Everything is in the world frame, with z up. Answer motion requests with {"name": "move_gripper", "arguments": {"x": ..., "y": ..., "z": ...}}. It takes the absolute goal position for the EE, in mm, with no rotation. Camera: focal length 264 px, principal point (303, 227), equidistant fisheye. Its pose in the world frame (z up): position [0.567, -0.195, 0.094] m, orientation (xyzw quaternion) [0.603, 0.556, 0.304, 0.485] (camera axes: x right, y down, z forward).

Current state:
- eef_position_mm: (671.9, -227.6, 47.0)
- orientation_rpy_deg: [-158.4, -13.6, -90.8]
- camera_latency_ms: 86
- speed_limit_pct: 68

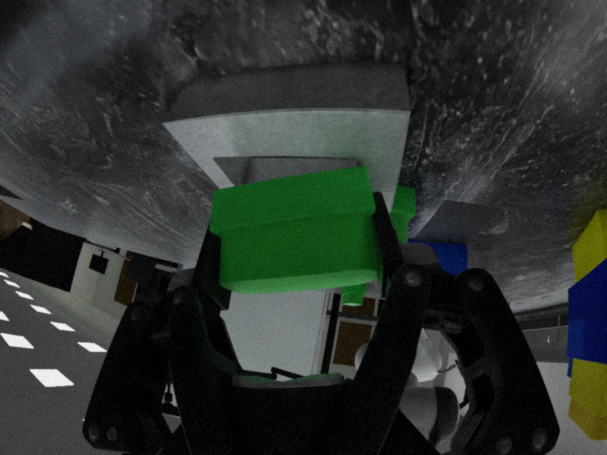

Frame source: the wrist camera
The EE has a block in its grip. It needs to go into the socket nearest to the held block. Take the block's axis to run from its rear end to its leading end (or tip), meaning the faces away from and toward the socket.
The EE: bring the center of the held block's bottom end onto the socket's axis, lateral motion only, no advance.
{"name": "move_gripper", "arguments": {"x": 672.5, "y": -233.2, "z": 47.0}}

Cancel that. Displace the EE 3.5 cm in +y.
{"name": "move_gripper", "arguments": {"x": 671.9, "y": -192.6, "z": 47.0}}
